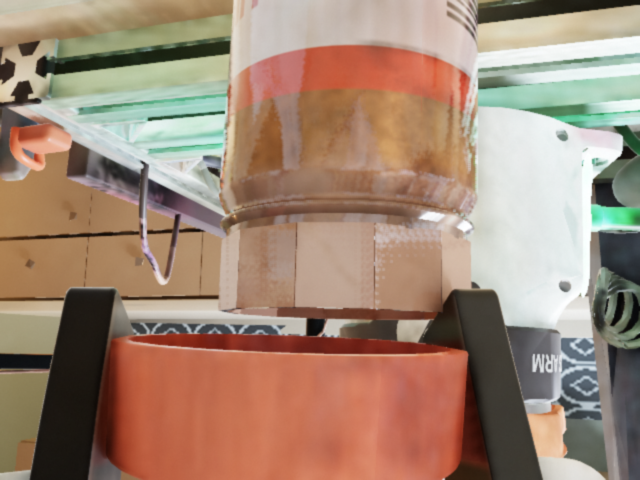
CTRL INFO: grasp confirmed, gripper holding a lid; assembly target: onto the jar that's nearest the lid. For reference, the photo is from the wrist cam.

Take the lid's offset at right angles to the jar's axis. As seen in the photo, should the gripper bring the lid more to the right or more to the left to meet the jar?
It should bring it more to the right.

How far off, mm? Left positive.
9 mm

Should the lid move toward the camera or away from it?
away

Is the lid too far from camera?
No

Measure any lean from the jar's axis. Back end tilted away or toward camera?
away

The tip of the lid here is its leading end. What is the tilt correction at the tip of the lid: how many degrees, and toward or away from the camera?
3° away from the camera

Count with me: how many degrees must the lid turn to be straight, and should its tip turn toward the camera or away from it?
3 degrees, away from the camera.
